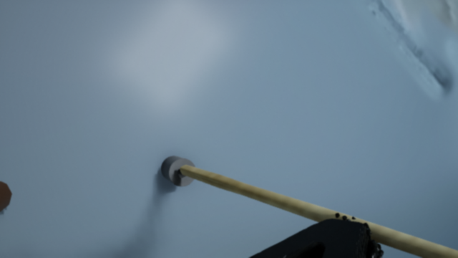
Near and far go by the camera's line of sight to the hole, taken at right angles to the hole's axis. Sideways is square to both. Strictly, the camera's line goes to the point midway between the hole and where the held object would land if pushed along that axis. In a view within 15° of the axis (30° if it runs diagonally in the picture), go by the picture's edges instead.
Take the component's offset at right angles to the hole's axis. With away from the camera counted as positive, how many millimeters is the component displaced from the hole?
-3 mm

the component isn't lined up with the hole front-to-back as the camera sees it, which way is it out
forward, toward the camera

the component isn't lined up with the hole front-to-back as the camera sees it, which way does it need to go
back, away from the camera

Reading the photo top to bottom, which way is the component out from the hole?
Toward the top

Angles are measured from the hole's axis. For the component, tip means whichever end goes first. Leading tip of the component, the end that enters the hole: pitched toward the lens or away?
Toward the lens

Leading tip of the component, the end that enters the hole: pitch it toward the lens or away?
Away
